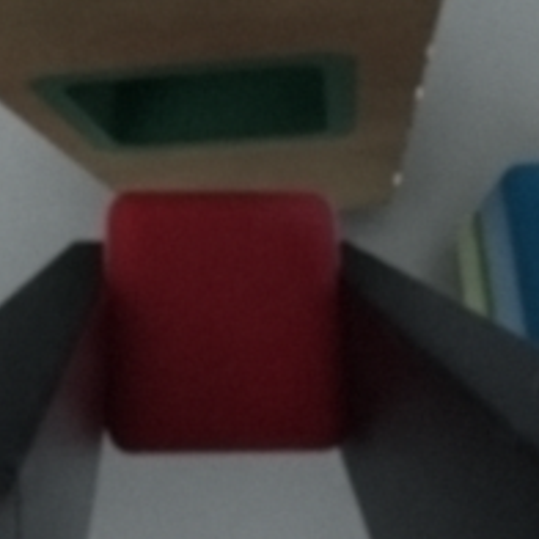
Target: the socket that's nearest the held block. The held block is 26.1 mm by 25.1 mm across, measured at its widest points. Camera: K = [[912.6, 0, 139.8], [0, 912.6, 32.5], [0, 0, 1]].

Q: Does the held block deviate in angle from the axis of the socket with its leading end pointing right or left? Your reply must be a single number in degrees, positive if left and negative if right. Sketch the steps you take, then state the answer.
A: Leading end at (208, 199)
20 mm back along its center line: (212, 376)
If it were straight, that would be at (216, 377)
The difference has a component of 3.5 px left
At about 8.84 px/mm, that's 3.5 / 8.84 = 0.4 mm
Its rear end leans asin(0.4 / 20) = 1° that way, so its leading end points right
Answer: -1

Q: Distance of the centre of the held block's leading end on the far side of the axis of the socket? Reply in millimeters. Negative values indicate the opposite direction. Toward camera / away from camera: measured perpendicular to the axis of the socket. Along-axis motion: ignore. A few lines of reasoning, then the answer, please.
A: Leading end at (208, 199), socket at (206, 111)
Gap along the axis ≈ 10.1 mm
Pushed straight in, it lands at (205, 118)
Its miss has a component of 6.9 px away from the camera
Scale that way ≈ 2.2 px/mm
Offset = 6.9 / 2.2 = 3.1 mm
Answer: 3.1

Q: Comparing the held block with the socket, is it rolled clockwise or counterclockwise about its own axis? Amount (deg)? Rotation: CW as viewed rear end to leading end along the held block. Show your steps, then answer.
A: Across its leading end, its midline runs from (107, 199) to (308, 199)
Matched to the socket, that would run from (110, 202) to (311, 197)
So it's rolled about 16° clockwise
Answer: 16 degrees clockwise

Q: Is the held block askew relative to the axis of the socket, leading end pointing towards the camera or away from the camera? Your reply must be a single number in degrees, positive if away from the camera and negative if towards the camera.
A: -5

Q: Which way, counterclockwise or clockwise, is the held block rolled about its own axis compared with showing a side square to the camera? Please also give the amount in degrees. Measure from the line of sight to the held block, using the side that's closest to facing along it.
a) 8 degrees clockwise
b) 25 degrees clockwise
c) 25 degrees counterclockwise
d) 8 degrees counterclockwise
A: a
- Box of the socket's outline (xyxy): [56, 62, 329, 147]
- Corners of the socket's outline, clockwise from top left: (56, 84), (324, 62), (329, 133), (118, 147)
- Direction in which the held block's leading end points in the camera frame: [0.00, -0.96, 0.27]
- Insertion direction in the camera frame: [-0.02, -0.93, 0.36]
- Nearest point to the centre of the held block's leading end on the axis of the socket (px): (210, 194)
